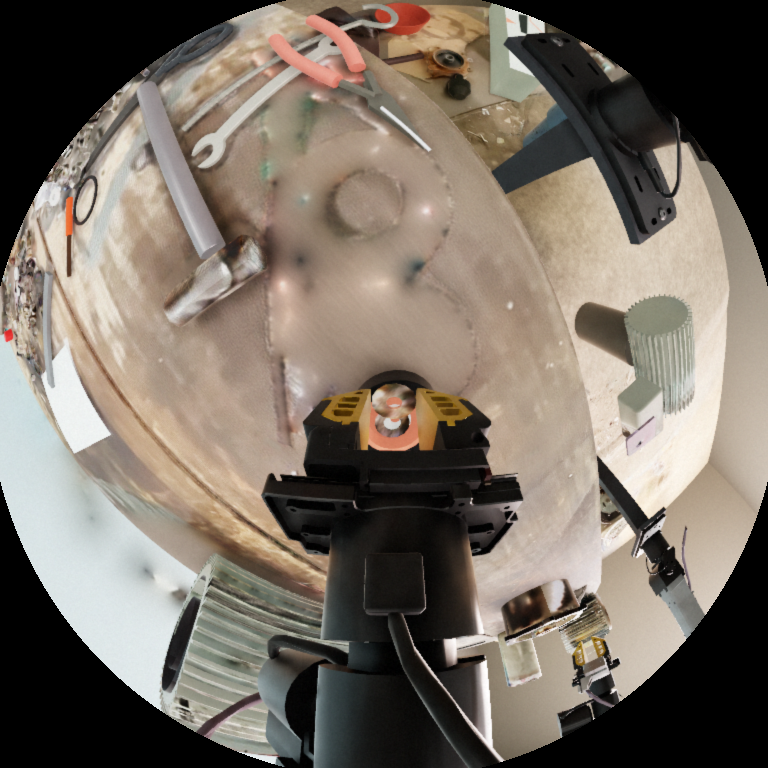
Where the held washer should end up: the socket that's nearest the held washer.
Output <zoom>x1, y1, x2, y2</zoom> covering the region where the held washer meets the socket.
<zoom>290, 320, 470, 500</zoom>
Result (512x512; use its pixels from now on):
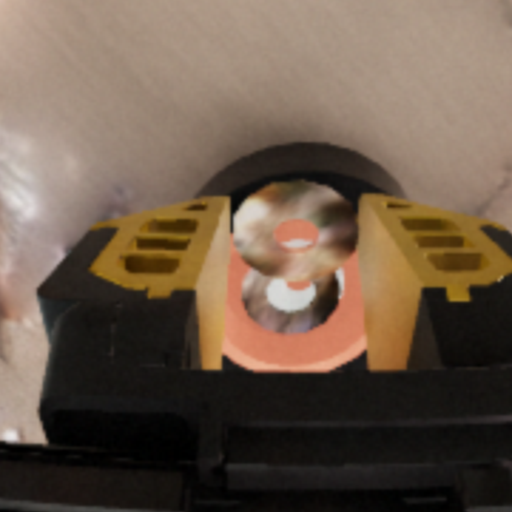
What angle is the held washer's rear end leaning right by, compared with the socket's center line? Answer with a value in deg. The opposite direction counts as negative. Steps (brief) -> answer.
Leading end at (295, 230)
10 mm back along its center line: (297, 258)
If it were straight, that would be at (297, 251)
The difference has a component of 1.2 px left
At about 4.4 px/mm, that's 1.2 / 4.4 = 0.3 mm
Its rear end leans asin(0.3 / 10) = 2° that way, so its leading end points right
Final answer: -2
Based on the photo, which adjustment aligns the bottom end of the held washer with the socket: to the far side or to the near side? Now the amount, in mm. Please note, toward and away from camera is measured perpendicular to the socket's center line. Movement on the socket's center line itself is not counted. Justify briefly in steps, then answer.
Leading end at (295, 230), socket at (298, 298)
Gap along the axis ≈ 4.2 mm
Pushed straight in, it lands at (295, 222)
Its miss has a component of 76.0 px to the near side
Scale that way ≈ 3.45 px/mm
Offset = 76.0 / 3.45 = 22.0 mm
Final answer: 22.0 mm to the far side
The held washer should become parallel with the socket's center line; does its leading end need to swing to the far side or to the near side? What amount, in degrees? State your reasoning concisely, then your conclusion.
Leading end at (295, 230)
10 mm back along its center line: (297, 258)
If it were straight, that would be at (297, 251)
The difference has a component of 8.1 px to the far side
At about 3.8 px/mm, that's 8.1 / 3.8 = 2.1 mm
Its rear end leans asin(2.1 / 10) = 12° that way, so its leading end points to the near side
Final answer: 12° to the far side
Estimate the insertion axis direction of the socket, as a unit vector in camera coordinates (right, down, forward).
[-0.01, -0.41, 0.91]
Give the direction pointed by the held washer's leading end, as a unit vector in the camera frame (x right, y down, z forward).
[0.00, -0.60, 0.80]
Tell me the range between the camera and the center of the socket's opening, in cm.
20.0 cm
